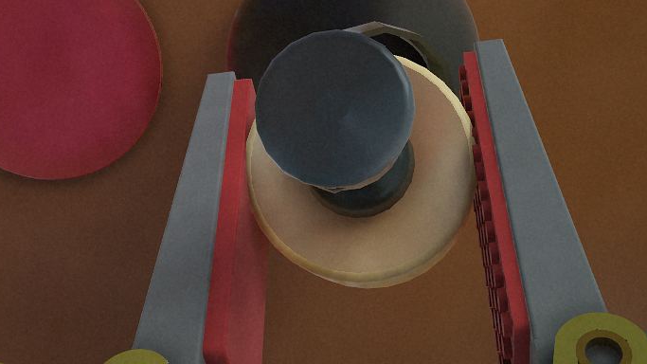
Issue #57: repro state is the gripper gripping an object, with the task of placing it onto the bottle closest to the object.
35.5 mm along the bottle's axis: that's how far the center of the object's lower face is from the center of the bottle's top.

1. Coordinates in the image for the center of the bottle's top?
(383, 99)
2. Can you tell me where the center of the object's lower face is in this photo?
(368, 184)
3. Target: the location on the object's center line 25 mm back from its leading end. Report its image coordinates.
(356, 158)
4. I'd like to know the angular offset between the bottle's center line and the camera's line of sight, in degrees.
11
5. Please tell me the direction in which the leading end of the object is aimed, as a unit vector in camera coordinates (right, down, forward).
[0.14, 0.19, 0.97]
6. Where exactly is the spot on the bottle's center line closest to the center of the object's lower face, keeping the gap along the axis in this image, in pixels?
(410, 128)
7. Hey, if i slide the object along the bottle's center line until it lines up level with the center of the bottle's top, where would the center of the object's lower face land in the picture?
(350, 146)
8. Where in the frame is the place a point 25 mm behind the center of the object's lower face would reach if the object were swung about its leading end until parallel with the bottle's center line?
(387, 224)
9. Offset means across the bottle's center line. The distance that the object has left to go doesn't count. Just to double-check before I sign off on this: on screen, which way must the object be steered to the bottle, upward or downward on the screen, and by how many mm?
Upward, 10 mm
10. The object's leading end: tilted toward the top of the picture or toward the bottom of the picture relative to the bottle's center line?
Down
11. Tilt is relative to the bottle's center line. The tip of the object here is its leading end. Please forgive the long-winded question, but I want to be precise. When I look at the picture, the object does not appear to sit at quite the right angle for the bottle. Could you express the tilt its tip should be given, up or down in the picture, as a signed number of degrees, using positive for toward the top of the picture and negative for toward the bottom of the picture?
+23°
